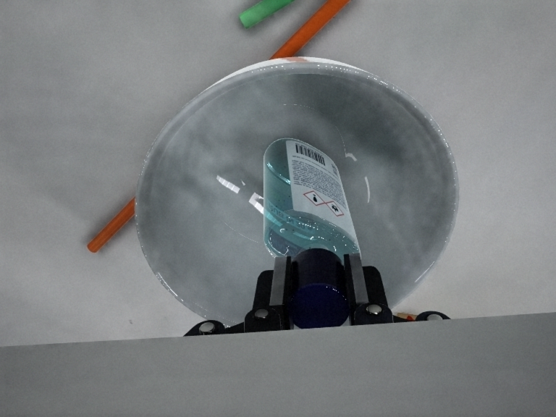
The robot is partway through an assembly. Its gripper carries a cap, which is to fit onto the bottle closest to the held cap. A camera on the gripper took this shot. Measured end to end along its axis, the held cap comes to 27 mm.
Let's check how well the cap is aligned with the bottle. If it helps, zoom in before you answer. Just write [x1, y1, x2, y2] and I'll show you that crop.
[230, 200, 380, 350]
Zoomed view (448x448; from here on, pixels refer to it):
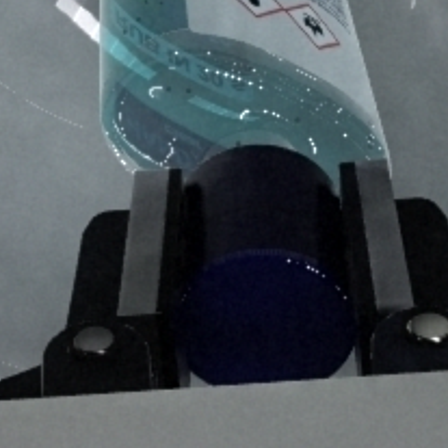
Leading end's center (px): [258, 212]
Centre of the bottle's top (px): [252, 169]
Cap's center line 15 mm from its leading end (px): [261, 275]
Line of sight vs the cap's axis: 35°
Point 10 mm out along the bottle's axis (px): [258, 212]
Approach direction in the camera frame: [-0.03, -0.55, 0.84]
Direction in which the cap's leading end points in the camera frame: [0.04, -0.47, 0.88]
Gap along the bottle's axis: 12 mm
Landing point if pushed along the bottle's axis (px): [250, 160]
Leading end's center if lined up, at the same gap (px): [259, 221]
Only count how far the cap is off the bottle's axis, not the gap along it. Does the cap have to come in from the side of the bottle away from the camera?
No
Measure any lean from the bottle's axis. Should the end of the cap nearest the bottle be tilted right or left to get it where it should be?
left
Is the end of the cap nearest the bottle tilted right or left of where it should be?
right
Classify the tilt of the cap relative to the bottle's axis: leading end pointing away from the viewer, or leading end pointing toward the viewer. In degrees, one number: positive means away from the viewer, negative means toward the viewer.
6
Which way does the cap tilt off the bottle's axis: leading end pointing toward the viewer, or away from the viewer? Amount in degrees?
Away, 6°
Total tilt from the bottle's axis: 7°
